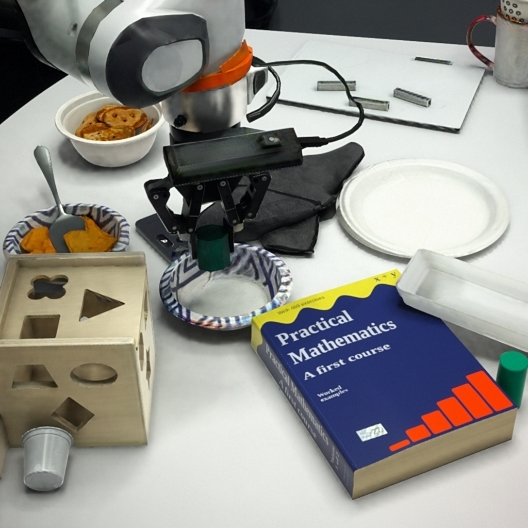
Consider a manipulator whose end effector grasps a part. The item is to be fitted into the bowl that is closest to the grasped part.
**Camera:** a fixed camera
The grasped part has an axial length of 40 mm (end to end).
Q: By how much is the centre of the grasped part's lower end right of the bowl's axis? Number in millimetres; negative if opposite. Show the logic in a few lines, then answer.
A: Lower end at [213, 263], bowl at [225, 280]
Gap along the axis ≈ 22.3 mm
Pushed straight in, it lands at [214, 278]
Its miss has a component of 11.3 px left
Scale that way ≈ 0.87 px/mm
Offset = 11.3 / 0.87 = 13.0 mm
Answer: -13.0
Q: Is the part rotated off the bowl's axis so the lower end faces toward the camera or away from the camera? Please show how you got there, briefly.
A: If it were straight, the part would be seen about 52° from end-on
It's seen about 60° from end-on
Its top leans 60 - 52 = 8° away from the camera, so its lower end points toward the camera
Answer: toward
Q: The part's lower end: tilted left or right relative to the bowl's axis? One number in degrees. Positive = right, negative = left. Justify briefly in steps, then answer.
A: Lower end at [213, 263]
30 mm back along its center line: [211, 240]
If it were straight, that would be at [211, 242]
The difference has a component of 0.8 px left
At about 0.89 px/mm, that's 0.8 / 0.89 = 0.9 mm
Its top leans asin(0.9 / 30) = 2° that way, so its lower end points right
Answer: 2
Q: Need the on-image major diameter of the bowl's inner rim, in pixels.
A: 111
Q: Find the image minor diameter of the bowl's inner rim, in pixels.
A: 70
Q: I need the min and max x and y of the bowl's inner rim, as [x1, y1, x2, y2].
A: [170, 247, 280, 317]
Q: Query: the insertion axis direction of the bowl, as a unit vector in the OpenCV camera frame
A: [0.02, 0.78, 0.62]
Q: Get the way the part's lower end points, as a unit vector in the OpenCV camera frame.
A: [0.06, 0.86, 0.50]
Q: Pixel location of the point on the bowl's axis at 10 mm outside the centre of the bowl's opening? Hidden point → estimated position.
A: [225, 273]
